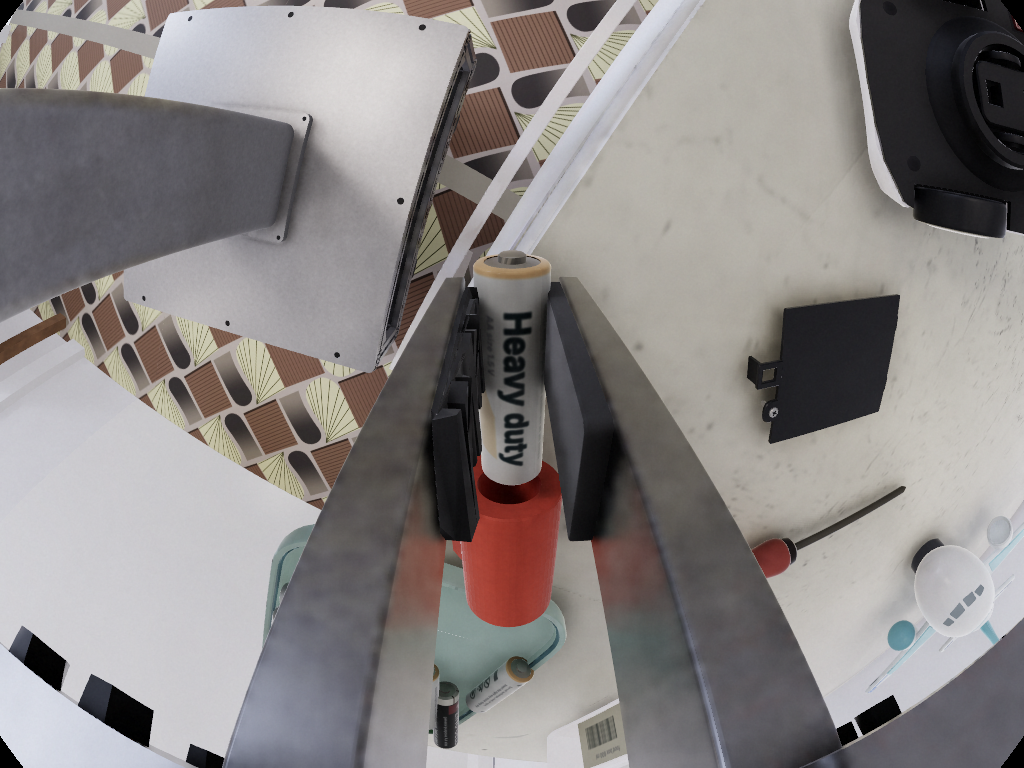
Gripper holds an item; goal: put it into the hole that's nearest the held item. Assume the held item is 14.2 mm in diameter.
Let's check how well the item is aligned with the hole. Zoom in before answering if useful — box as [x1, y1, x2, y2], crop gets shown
[300, 200, 610, 510]
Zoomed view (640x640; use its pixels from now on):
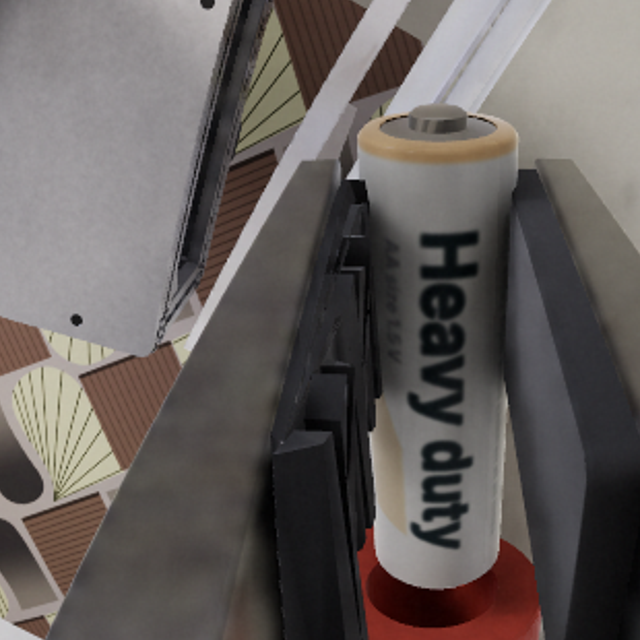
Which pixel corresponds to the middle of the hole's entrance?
[432, 584]
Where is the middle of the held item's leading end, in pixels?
[437, 551]
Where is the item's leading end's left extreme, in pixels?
[375, 550]
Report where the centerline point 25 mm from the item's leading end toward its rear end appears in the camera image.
[437, 362]
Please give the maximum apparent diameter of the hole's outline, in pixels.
132
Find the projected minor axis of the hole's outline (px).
82
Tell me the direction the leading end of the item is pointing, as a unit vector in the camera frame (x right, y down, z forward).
[0.00, 0.86, 0.51]
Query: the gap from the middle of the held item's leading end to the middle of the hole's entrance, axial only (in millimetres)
5
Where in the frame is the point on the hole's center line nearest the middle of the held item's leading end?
[432, 550]
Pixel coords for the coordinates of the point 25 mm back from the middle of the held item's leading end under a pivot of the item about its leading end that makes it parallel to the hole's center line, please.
[439, 351]
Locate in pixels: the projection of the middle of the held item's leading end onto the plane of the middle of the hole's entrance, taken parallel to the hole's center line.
[436, 585]
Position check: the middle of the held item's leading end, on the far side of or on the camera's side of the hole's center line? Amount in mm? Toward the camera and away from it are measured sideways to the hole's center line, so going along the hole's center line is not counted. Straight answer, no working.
0 mm
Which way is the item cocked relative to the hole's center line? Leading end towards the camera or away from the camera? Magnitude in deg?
5 degrees away
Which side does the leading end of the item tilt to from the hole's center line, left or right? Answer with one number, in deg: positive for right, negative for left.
0
